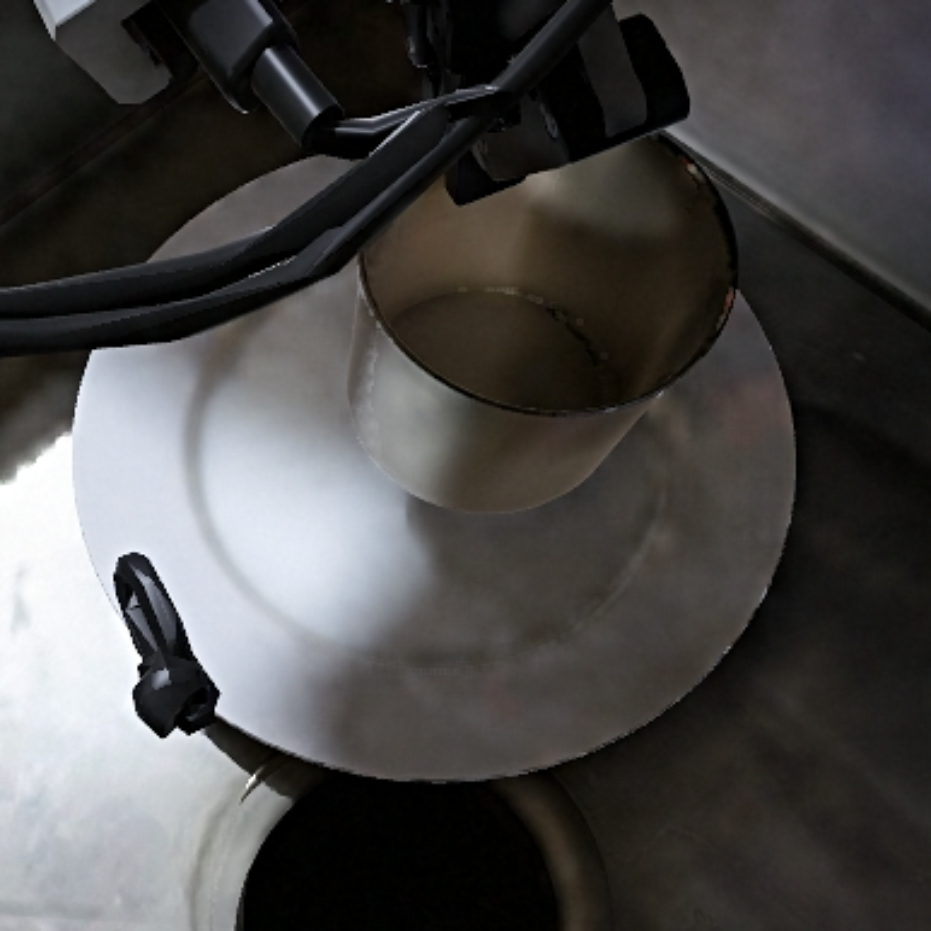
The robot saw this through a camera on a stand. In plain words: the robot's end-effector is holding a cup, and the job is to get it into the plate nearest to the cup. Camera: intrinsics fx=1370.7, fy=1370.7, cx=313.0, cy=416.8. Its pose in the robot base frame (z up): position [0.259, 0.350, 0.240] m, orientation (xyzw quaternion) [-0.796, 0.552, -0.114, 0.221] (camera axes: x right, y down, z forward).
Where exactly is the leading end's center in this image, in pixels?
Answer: (481, 398)
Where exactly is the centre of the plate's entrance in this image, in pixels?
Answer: (435, 423)
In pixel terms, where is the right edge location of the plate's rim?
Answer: (786, 445)
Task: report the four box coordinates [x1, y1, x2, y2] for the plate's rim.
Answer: [99, 156, 785, 762]
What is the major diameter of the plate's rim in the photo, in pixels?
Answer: 687
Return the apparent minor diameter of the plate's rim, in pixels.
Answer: 603
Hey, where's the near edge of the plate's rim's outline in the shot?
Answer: (411, 762)
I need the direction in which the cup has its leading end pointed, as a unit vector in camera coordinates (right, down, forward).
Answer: [-0.06, 0.48, 0.87]
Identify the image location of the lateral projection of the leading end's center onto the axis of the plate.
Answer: (436, 403)
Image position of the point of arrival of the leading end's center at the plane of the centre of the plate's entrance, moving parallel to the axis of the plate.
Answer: (479, 418)
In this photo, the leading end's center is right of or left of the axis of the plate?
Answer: right
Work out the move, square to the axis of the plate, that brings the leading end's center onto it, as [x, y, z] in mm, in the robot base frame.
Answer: [-6.1, 12.1, 0.0]
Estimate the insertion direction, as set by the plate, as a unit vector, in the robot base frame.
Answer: [0.00, 0.00, -1.00]
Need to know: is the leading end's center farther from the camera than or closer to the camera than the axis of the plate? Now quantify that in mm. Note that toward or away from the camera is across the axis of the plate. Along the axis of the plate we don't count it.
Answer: 3 mm farther
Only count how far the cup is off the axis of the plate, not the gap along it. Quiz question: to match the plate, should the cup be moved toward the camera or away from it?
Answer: Toward it
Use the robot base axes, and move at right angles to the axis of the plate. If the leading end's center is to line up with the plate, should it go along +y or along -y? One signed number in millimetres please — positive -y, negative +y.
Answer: -12
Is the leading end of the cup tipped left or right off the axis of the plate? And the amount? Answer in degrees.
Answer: 7° left
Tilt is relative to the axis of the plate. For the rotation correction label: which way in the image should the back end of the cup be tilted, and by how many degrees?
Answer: Left, 7°
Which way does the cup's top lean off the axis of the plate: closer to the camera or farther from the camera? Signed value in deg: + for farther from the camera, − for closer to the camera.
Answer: 1
